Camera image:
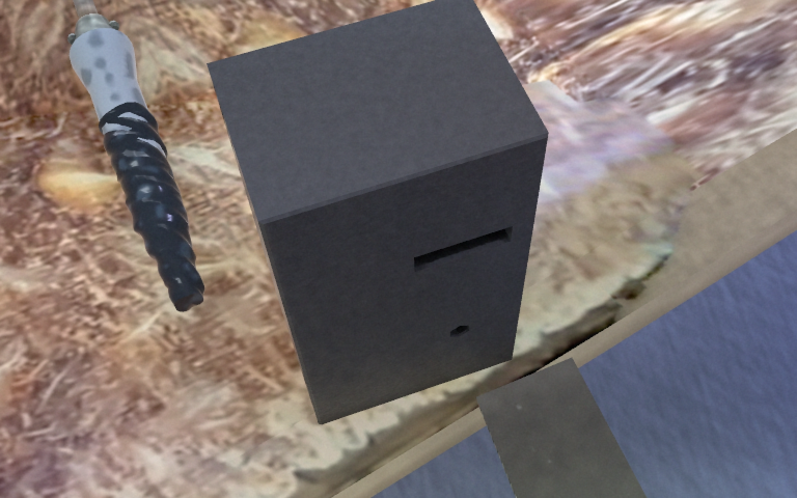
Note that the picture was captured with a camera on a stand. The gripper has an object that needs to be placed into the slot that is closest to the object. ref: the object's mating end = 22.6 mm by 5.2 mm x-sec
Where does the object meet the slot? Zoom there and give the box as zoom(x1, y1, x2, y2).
zoom(320, 140, 630, 450)
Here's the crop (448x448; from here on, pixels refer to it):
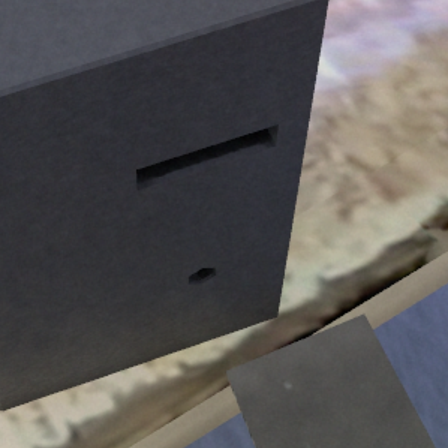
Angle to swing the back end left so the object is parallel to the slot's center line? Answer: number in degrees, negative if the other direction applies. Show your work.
Leading end at (295, 347)
10 mm back along its center line: (324, 410)
If it were straight, that would be at (324, 409)
The difference has a component of 0.5 px right
At about 7.11 px/mm, that's 0.5 / 7.11 = 0.1 mm
Its back end leans asin(0.1 / 10) = 1° that way, so its leading end points left
Answer: 1
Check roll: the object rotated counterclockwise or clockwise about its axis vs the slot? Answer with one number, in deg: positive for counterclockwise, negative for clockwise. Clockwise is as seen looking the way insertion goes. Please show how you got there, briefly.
Across its leading end, its midline runs from (226, 376) to (364, 319)
Matched to the slot, that would run from (226, 373) to (363, 323)
So it's rolled about 8° counterclockwise
Answer: 8
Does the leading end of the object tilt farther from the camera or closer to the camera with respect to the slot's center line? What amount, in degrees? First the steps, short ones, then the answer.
If it were straight, the object would be seen about 70° from end-on
It's seen about 73° from end-on
Its back end leans 73 - 70 = 3° farther from the camera, so its leading end points closer to the camera
Answer: Closer, 3°
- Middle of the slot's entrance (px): (207, 157)
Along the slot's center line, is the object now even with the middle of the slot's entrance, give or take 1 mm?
No
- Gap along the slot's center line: 34.6 mm
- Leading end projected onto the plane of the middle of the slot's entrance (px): (207, 157)
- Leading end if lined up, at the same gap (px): (295, 347)
